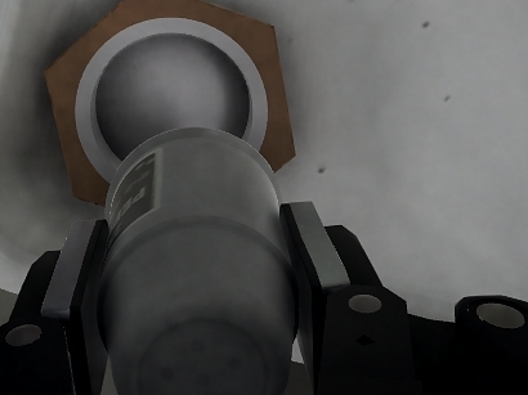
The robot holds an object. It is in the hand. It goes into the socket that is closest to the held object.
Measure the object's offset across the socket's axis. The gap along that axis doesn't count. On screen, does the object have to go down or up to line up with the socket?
Up
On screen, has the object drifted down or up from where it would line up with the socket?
Down
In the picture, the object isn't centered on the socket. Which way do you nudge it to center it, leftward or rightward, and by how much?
Leftward, 6 mm
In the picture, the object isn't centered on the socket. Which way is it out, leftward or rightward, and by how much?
Rightward, 6 mm
